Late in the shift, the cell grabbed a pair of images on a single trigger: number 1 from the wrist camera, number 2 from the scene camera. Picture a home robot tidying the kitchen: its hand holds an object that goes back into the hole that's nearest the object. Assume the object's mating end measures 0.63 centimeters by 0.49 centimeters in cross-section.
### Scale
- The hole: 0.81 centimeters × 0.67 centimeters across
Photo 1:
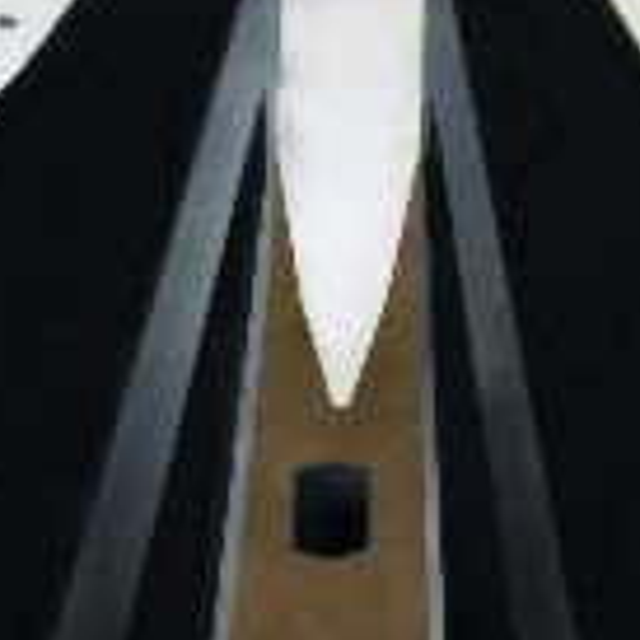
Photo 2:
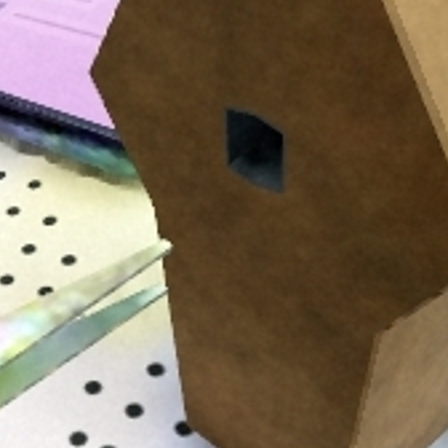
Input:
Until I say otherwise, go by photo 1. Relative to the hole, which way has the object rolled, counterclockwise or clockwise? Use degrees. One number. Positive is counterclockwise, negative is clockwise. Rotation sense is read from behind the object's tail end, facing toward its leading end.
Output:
-2
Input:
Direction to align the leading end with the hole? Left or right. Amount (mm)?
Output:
0 mm
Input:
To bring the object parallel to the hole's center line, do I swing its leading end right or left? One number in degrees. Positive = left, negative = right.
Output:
0
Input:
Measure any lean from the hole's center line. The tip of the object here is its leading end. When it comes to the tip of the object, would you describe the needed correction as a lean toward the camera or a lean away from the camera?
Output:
Toward
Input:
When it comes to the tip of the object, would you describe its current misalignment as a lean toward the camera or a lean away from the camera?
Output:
Away
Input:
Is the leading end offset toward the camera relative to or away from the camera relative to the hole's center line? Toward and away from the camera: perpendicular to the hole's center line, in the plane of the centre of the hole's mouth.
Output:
away
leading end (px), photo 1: [341, 367]
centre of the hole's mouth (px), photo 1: [331, 509]
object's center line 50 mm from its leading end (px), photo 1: [349, 177]
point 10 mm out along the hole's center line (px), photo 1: [333, 465]
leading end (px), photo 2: [165, 266]
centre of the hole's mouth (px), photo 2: [254, 149]
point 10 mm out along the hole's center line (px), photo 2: [182, 200]
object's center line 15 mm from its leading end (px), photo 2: [53, 330]
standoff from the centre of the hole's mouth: 12 mm
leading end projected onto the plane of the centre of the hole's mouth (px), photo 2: [249, 205]
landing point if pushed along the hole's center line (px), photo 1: [339, 424]
